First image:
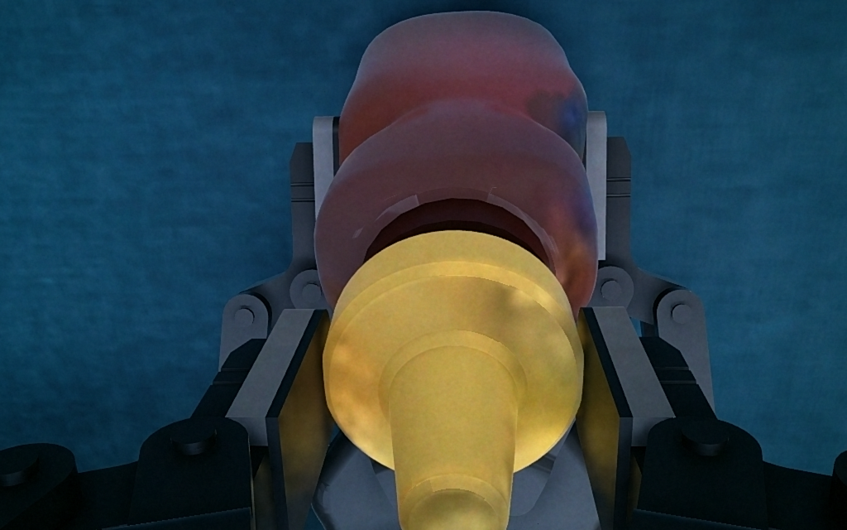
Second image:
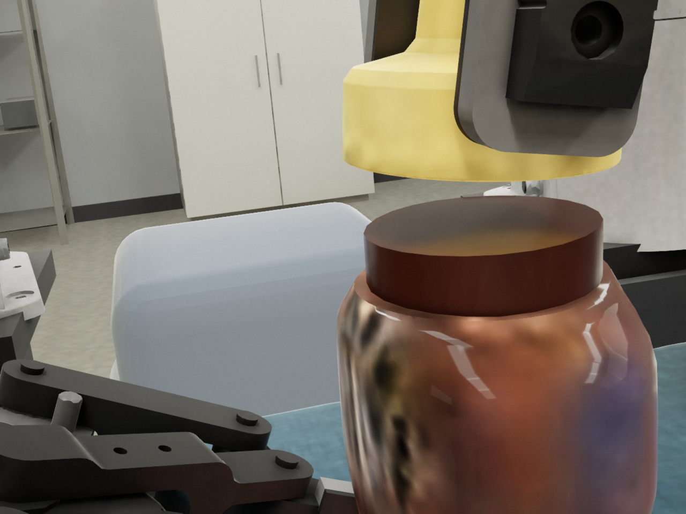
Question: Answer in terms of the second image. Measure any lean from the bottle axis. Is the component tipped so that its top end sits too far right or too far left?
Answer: right
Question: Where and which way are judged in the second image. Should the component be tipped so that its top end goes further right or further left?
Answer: left
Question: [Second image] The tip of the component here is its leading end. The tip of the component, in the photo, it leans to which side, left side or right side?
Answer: left
